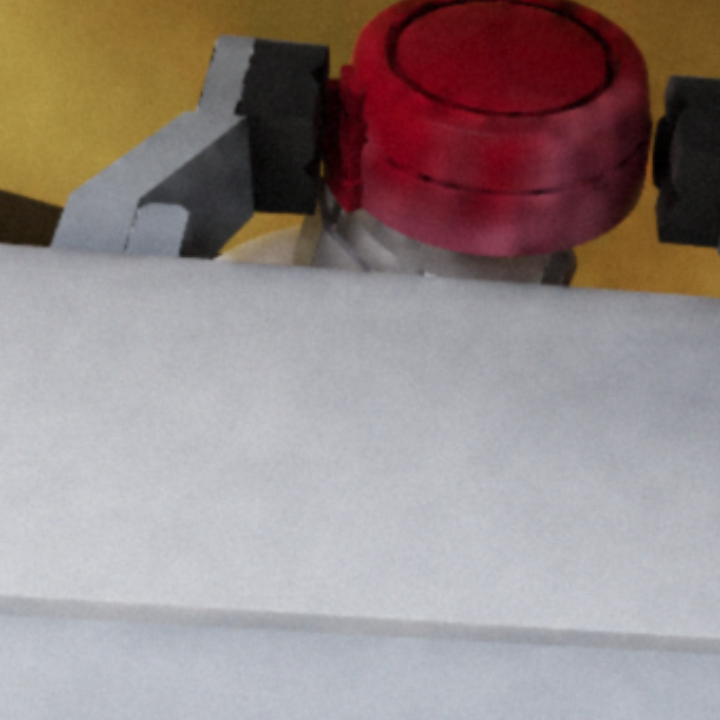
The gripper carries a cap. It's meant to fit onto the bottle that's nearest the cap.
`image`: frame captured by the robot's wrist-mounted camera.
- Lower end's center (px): (484, 162)
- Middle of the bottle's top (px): (452, 216)
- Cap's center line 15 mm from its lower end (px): (492, 72)
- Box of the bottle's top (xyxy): [349, 153, 552, 285]
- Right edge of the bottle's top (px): (552, 255)
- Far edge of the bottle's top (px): (473, 166)
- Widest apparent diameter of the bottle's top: 214 px
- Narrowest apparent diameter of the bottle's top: 115 px
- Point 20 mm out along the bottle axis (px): (498, 101)
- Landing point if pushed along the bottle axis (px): (464, 212)
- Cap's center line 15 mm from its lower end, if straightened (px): (519, 74)

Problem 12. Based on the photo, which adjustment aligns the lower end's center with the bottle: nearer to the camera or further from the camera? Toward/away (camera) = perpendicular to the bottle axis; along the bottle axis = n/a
Nearer

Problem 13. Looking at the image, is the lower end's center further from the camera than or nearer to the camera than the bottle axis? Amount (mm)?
Further, 2 mm

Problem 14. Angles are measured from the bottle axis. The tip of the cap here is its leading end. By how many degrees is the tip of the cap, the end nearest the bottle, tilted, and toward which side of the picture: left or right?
14° to the right

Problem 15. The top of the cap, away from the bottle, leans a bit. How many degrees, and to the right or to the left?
14° to the left

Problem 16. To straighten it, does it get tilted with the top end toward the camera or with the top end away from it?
Top away

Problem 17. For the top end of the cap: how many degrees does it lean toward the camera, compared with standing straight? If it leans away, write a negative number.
+7°
